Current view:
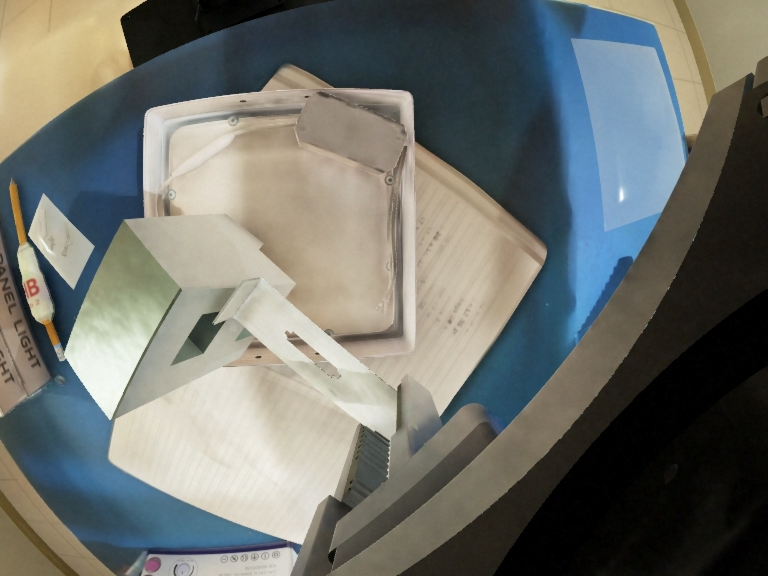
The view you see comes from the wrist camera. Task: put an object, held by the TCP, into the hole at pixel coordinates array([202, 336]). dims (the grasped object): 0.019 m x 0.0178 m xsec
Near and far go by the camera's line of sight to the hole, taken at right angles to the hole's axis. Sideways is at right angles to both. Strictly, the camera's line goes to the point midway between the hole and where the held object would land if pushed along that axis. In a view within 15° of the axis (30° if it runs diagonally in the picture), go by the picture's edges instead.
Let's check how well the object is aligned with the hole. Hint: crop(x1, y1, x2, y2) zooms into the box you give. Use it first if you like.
crop(140, 190, 400, 450)
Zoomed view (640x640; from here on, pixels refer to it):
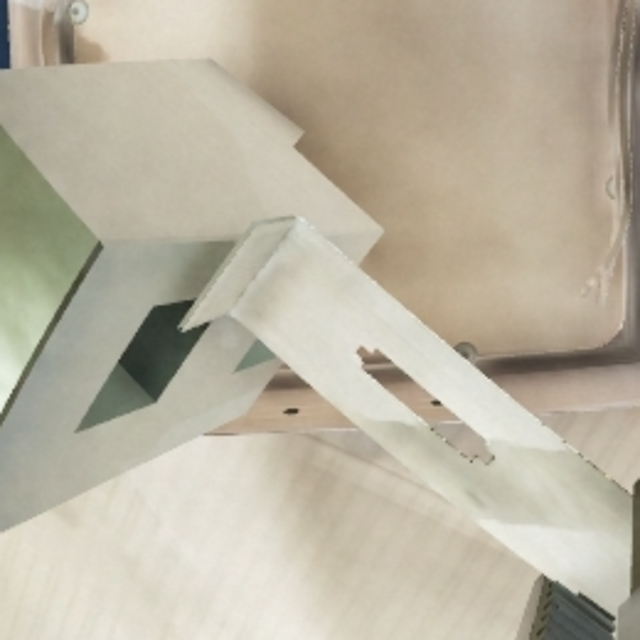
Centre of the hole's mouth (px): [154, 360]
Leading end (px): [239, 268]
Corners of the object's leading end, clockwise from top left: [252, 221], [298, 214], [228, 308], [176, 329]
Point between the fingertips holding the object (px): [622, 543]
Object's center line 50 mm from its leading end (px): [508, 499]
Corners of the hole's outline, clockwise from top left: [153, 306], [232, 292], [156, 402], [73, 434]
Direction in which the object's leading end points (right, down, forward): [-0.76, -0.65, -0.06]
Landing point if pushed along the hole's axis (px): [229, 259]
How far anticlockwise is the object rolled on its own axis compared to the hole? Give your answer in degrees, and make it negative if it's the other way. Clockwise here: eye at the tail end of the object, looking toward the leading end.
+1
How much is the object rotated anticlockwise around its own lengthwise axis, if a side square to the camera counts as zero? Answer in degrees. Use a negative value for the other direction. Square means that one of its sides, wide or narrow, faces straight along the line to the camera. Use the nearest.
+21
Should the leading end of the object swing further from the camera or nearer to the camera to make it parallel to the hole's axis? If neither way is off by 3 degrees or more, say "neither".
Further
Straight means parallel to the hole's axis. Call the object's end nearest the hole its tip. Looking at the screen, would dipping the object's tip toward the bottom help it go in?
No
